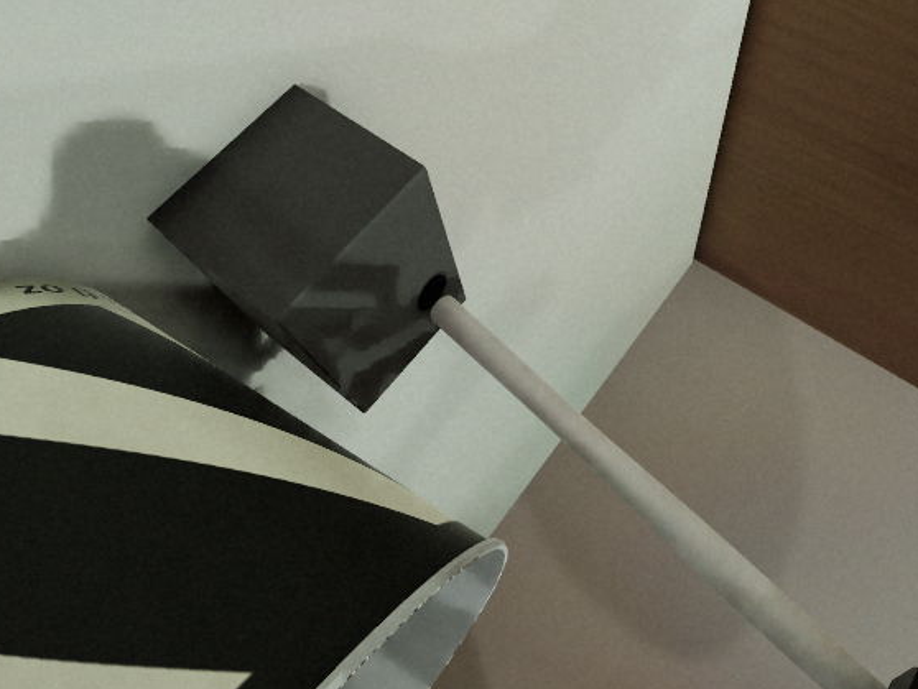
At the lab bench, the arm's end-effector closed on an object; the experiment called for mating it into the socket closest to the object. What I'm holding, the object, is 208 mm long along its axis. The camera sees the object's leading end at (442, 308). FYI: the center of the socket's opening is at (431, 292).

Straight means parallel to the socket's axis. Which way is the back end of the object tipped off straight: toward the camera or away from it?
The back end is tipped toward the camera.
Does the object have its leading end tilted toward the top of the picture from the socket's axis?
yes
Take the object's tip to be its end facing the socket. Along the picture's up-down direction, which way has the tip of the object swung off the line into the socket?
Upward
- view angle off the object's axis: 59°
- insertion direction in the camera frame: [-0.78, -0.55, 0.30]
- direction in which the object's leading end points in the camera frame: [-0.67, -0.61, 0.42]
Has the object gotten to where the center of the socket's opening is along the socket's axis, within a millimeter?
no
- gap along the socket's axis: 5.0 mm
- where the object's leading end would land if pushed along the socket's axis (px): (426, 297)
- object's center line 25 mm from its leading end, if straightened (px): (522, 365)
